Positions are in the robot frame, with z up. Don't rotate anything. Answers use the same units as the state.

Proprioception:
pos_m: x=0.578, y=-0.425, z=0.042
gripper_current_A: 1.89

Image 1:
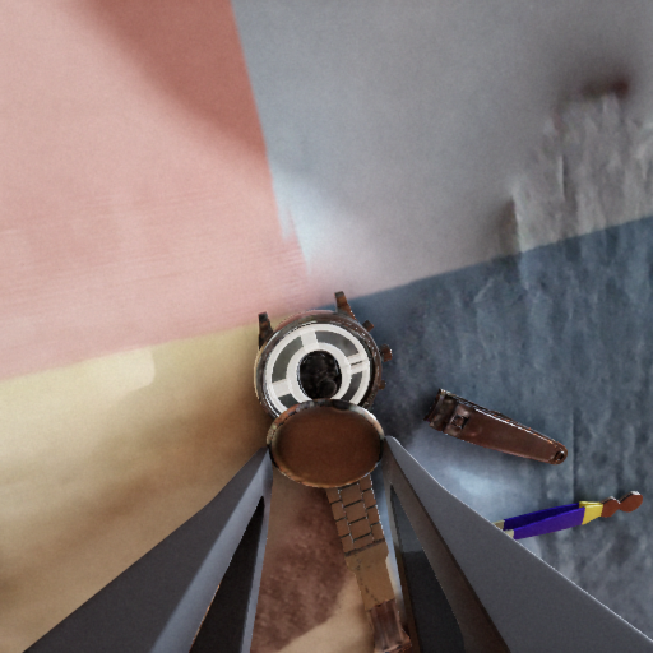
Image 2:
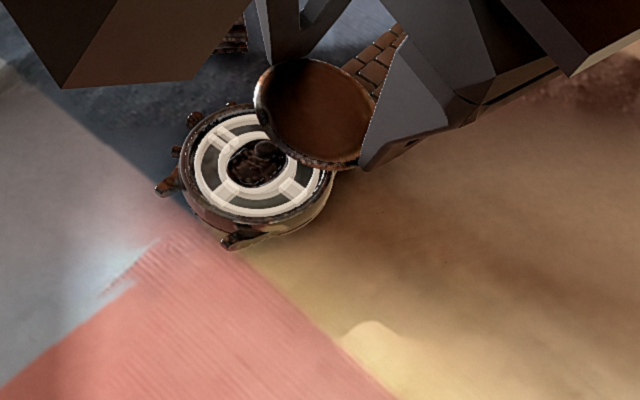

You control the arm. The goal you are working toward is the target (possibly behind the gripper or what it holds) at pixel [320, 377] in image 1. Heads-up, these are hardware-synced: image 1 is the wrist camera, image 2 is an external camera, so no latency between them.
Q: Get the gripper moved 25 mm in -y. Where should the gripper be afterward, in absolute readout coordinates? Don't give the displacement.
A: x=0.578, y=-0.450, z=0.042
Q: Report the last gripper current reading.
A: 1.89 A
